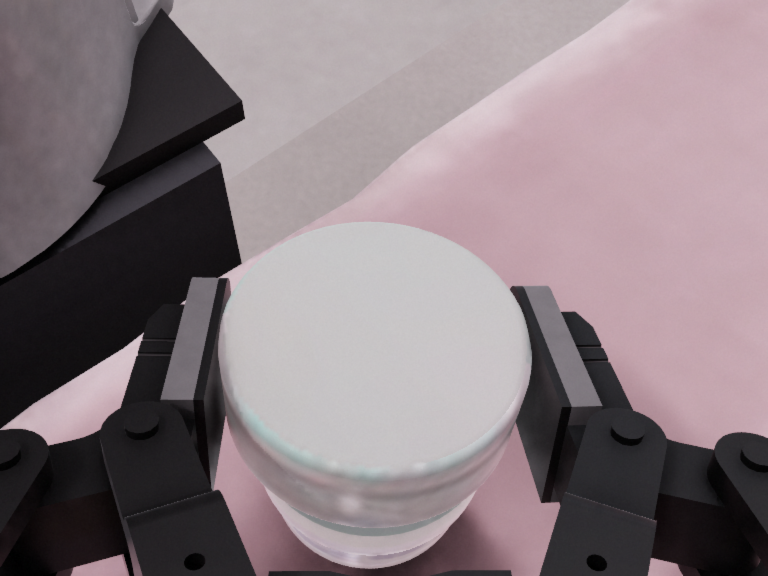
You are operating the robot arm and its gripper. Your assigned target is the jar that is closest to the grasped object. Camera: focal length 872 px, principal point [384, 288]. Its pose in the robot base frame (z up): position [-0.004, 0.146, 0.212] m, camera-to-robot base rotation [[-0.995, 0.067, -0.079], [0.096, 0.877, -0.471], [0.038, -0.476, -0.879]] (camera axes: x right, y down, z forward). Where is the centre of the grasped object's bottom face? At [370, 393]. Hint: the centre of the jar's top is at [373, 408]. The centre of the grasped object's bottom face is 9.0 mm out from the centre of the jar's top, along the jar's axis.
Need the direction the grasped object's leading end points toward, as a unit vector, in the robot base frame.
[0.05, 0.19, -0.98]
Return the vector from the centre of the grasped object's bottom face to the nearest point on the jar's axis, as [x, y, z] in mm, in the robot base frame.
[-0.8, -0.1, 0.0]
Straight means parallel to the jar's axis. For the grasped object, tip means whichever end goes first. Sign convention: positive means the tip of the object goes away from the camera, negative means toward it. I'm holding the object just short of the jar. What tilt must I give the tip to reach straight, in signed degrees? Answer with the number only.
11
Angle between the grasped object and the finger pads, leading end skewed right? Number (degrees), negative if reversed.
0
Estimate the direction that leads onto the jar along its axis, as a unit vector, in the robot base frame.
[0.00, 0.00, -1.00]
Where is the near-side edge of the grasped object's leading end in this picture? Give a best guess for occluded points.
[361, 528]
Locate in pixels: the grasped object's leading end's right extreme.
[513, 404]
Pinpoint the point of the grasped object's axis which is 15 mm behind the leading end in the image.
[375, 348]
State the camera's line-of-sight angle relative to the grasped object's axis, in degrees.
33
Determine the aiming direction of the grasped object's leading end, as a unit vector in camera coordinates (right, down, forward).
[-0.07, 0.63, 0.77]
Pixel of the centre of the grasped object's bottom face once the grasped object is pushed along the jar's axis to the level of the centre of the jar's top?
[369, 409]
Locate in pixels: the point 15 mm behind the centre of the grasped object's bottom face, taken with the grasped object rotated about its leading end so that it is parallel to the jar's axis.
[372, 361]
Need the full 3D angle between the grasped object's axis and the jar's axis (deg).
11
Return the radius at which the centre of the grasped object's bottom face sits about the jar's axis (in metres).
0.001
